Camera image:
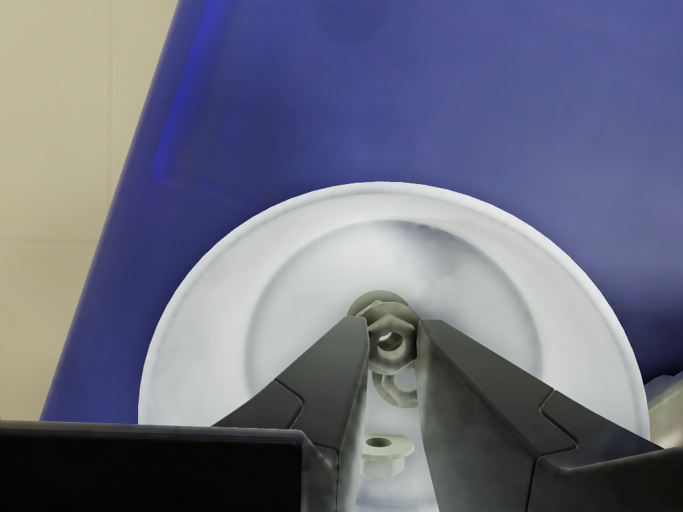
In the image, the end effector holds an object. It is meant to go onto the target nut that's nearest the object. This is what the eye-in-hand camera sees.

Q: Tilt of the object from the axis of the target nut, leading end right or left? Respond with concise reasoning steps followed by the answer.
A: Leading end at [389, 337]
10 mm back along its center line: [394, 354]
If it were straight, that would be at [388, 348]
The difference has a component of 6.0 px right
At about 5.88 px/mm, that's 6.0 / 5.88 = 1.0 mm
Its tail end leans asin(1.0 / 10) = 6° that way, so its leading end points left
Final answer: left

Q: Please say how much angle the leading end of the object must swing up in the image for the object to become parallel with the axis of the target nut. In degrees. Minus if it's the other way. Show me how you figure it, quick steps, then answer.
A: Leading end at [389, 337]
10 mm back along its center line: [394, 354]
If it were straight, that would be at [388, 348]
The difference has a component of 6.2 px down in the image
At about 5.81 px/mm, that's 6.2 / 5.81 = 1.1 mm
Its tail end leans asin(1.1 / 10) = 6° that way, so its leading end points up in the image
Final answer: -6

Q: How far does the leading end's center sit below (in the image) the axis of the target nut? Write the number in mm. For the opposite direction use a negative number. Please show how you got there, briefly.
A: Leading end at [389, 337], target nut at [379, 328]
Gap along the axis ≈ 3.9 mm
Pushed straight on, it lands at [389, 334]
Its miss has a component of 5.9 px down in the image
Scale that way ≈ 5.12 px/mm
Offset = 5.9 / 5.12 = 1.2 mm
Final answer: 1.2
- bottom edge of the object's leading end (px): [388, 373]
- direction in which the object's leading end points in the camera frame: [0.00, -0.15, 0.99]
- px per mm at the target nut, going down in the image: 5.1
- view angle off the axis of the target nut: 9°
